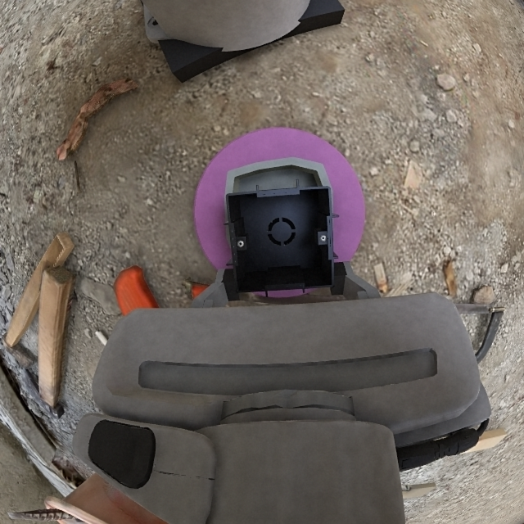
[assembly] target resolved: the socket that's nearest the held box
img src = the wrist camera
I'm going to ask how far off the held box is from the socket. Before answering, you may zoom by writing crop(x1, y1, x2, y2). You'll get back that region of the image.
crop(160, 90, 380, 310)
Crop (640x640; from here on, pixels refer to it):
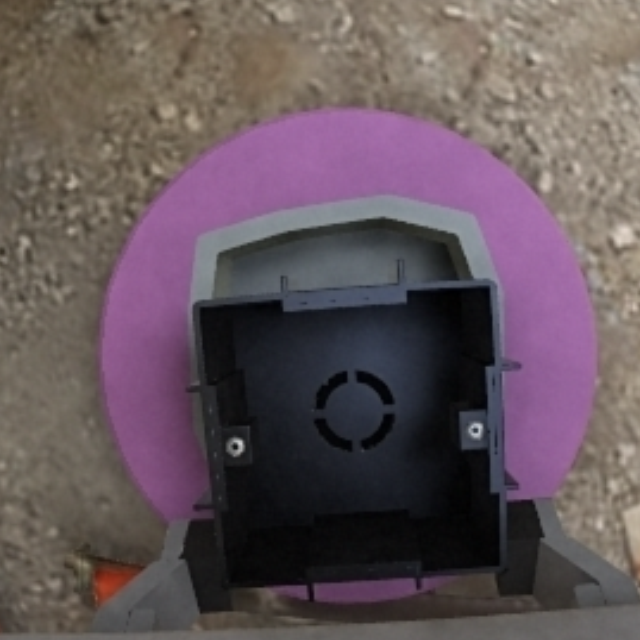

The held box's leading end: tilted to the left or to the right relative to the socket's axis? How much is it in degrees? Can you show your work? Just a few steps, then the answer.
Leading end at (354, 410)
30 mm back along its center line: (354, 427)
If it were straight, that would be at (353, 427)
The difference has a component of 1.4 px to the right
At about 4.33 px/mm, that's 1.4 / 4.33 = 0.3 mm
Its back end leans asin(0.3 / 30) = 1° that way, so its leading end points to the left
Answer: 1° left

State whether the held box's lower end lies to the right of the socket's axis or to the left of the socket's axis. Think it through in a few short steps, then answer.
Leading end at (354, 410), socket at (346, 360)
Gap along the axis ≈ 1.7 mm
Pushed straight in, it lands at (354, 410)
Its miss has a component of 8.2 px to the right
Scale that way ≈ 3.7 px/mm
Offset = 8.2 / 3.7 = 2.2 mm
Answer: right

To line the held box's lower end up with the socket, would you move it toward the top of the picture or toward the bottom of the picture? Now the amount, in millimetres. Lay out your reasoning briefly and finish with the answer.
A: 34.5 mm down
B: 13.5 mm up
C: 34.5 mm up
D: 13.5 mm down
Leading end at (354, 410), socket at (346, 360)
Gap along the axis ≈ 1.7 mm
Pushed straight in, it lands at (354, 410)
Its miss has a component of 49.7 px toward the bottom of the picture
Scale that way ≈ 3.68 px/mm
Offset = 49.7 / 3.68 = 13.5 mm
Answer: B

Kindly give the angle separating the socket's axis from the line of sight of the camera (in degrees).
4

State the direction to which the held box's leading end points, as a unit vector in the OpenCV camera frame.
[0.07, -0.24, 0.97]

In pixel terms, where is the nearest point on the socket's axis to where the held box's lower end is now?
(346, 360)

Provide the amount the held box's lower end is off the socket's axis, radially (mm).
13.7
